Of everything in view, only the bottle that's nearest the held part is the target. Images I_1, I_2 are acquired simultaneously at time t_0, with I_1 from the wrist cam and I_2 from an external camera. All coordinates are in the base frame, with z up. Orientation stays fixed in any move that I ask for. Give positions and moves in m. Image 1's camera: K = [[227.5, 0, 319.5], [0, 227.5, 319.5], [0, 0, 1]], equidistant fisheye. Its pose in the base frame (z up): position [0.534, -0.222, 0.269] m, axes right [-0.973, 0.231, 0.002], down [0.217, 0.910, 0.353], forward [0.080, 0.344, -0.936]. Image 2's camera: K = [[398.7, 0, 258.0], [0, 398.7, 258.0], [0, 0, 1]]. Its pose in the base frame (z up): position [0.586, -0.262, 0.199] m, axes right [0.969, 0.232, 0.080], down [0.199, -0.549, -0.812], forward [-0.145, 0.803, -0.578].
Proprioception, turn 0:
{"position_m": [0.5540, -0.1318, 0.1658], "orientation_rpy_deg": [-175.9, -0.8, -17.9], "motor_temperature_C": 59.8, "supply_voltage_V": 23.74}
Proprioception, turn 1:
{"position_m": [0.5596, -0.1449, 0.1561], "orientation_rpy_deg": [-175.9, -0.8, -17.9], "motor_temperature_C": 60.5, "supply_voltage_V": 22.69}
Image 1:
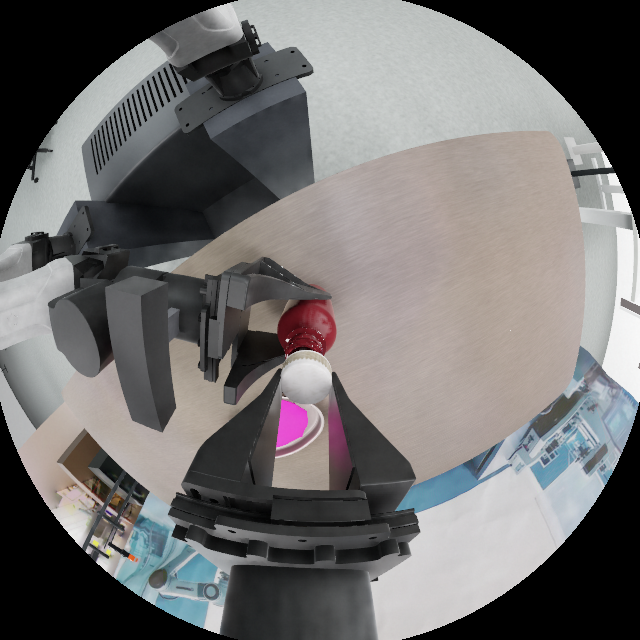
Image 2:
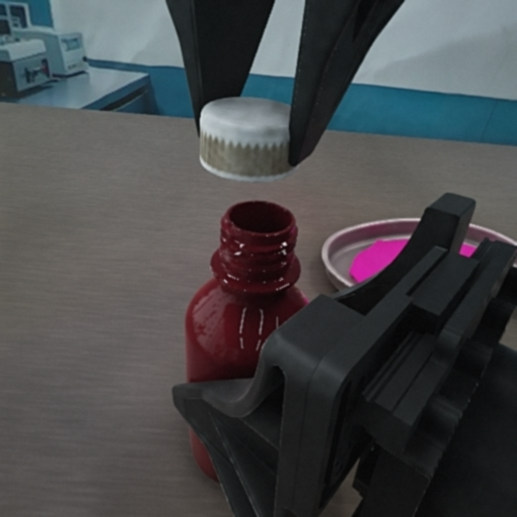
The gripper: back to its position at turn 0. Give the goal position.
[0.5540, -0.1318, 0.1658]
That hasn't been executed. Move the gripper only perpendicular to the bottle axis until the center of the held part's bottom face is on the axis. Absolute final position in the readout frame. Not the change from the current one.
[0.5641, -0.1418, 0.1561]
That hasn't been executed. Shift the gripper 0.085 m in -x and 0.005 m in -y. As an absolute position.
[0.4746, -0.1499, 0.1561]
